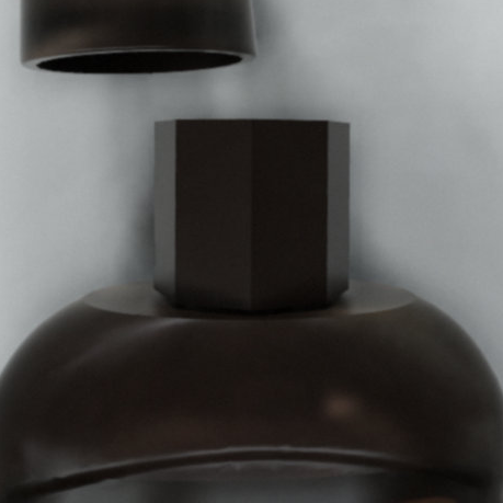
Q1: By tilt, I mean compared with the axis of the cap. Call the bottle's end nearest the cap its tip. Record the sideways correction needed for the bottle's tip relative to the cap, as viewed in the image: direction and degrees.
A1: Left, 3°

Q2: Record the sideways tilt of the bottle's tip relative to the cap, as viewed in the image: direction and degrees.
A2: Right, 3°

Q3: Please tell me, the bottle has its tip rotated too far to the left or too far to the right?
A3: Too far to the right.

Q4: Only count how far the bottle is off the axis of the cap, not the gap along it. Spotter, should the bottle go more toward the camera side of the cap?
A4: No

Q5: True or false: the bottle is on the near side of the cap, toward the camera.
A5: True

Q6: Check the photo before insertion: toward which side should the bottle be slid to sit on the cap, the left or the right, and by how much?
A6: The left, 14.5 mm

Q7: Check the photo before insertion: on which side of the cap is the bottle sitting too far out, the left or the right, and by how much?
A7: The right, 14.5 mm

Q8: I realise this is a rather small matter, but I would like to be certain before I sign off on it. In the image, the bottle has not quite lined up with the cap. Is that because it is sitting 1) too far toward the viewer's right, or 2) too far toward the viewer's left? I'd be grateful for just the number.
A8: 1
